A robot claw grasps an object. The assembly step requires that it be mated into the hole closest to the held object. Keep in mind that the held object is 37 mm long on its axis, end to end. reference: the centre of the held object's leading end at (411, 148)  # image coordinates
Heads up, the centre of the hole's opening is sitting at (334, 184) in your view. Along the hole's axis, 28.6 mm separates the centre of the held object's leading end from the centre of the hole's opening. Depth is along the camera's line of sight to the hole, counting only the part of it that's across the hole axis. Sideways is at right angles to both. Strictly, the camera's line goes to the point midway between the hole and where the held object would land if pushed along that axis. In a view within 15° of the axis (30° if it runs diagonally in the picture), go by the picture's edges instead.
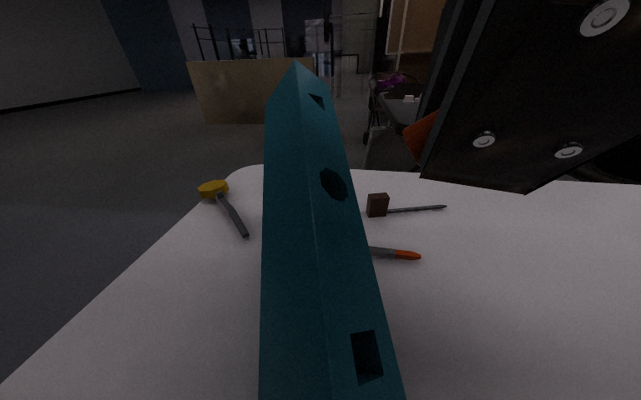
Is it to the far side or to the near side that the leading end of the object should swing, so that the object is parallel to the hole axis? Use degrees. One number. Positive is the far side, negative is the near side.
6.1
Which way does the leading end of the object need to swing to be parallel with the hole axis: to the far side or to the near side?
Far side
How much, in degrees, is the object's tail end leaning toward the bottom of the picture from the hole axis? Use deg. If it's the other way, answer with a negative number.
8.2
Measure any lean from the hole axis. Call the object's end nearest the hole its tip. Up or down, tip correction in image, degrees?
Down 8.2°
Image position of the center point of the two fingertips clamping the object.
(464, 154)
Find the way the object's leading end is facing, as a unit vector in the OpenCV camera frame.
[-0.77, 0.38, 0.52]
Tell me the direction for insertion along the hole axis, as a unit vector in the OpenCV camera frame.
[-0.64, 0.46, 0.61]
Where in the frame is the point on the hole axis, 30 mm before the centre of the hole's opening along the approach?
(404, 132)
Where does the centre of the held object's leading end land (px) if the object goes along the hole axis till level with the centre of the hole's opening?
(344, 193)
